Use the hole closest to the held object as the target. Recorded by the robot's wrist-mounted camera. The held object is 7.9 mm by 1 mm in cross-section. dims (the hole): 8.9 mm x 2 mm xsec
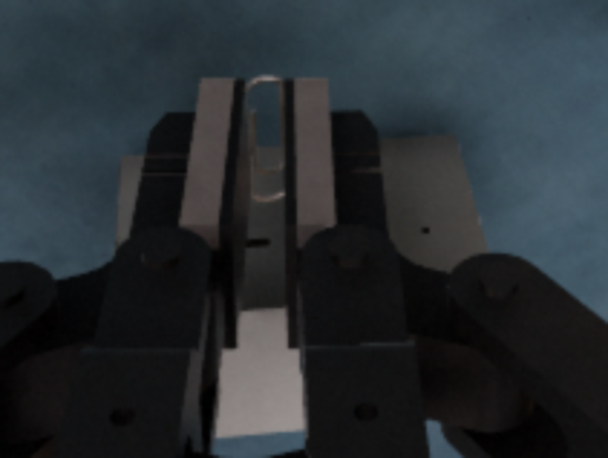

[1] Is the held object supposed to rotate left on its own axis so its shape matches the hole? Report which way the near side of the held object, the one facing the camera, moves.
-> yes
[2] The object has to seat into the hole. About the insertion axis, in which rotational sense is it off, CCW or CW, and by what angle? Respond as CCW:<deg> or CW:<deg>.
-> CCW:11
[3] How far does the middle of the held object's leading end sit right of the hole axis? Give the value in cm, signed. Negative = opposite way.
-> 0.5
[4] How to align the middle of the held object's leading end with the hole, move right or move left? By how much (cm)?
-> left, 0.5 cm
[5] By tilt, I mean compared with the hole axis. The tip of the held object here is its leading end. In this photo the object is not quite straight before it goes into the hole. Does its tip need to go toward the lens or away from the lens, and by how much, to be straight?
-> Toward the lens, 11°
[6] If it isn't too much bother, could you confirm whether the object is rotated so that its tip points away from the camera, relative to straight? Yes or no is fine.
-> Yes
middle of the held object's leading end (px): x=271, y=199
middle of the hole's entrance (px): x=243, y=243
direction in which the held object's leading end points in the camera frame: [-0.03, 0.71, 0.71]
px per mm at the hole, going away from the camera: 4.0
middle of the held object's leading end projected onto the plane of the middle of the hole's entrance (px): x=274, y=244
